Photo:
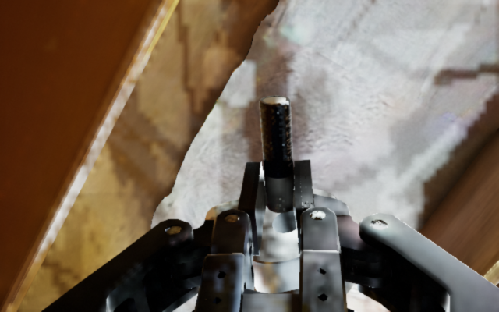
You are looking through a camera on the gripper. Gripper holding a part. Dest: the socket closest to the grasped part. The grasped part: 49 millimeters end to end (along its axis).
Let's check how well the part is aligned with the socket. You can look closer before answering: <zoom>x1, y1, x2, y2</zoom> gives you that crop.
<zoom>190, 80, 360, 250</zoom>
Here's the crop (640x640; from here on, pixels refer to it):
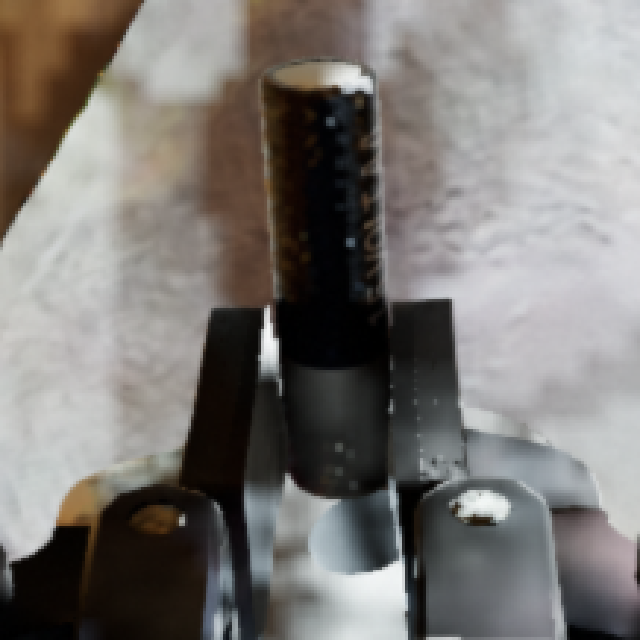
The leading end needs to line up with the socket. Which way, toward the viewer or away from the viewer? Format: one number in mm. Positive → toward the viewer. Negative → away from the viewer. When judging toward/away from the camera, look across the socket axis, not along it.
0.1
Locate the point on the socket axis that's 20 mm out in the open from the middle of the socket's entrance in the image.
(313, 396)
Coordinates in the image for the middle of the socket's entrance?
(365, 531)
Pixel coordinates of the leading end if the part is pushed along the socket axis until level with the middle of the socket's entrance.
(361, 532)
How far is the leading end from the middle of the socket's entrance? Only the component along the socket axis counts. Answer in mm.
7.9 mm
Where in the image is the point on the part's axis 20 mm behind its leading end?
(331, 325)
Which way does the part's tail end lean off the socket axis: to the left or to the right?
right
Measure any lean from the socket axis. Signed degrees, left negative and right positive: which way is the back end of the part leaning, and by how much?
+15°
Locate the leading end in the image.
(341, 480)
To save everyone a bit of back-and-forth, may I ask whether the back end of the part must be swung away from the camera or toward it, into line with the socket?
Toward
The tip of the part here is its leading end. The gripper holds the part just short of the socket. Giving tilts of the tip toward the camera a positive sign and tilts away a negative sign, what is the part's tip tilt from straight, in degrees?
+3°
